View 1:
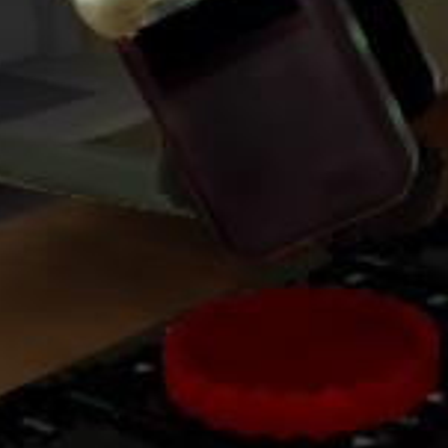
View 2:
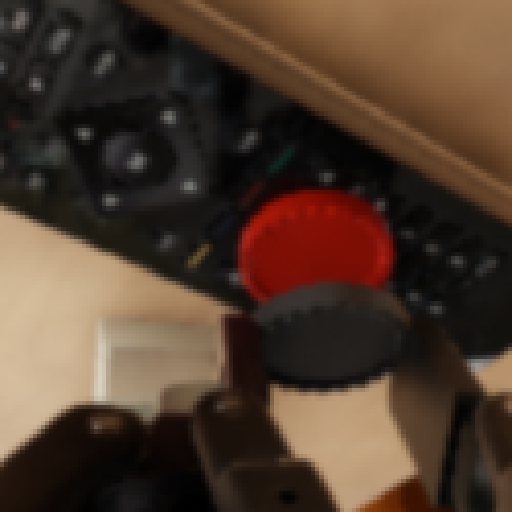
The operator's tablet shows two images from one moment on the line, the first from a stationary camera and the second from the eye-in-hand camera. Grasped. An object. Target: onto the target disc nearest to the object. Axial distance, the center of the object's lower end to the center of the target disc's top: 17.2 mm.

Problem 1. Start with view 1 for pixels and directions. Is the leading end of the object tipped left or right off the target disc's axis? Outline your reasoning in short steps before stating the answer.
Leading end at (298, 195)
10 mm back along its center line: (306, 111)
If it were straight, that would be at (296, 111)
The difference has a component of 10.6 px right
At about 8.88 px/mm, that's 10.6 / 8.88 = 1.2 mm
Its back end leans asin(1.2 / 10) = 7° that way, so its leading end points left
Final answer: Left
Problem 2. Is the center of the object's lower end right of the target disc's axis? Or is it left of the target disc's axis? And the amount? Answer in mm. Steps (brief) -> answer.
Leading end at (298, 195), target disc at (300, 332)
Gap along the axis ≈ 17.2 mm
Pushed straight on, it lands at (302, 331)
Its miss has a component of 2.1 px right
Scale that way ≈ 8.35 px/mm
Offset = 2.1 / 8.35 = 0.3 mm
Final answer: Right, 0.3 mm
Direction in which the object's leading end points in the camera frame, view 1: [-0.10, 0.90, 0.43]
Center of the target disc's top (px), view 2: (316, 266)
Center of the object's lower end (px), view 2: (324, 327)
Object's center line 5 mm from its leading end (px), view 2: (327, 348)
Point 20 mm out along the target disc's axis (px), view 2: (324, 337)
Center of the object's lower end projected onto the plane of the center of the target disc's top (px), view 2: (317, 267)
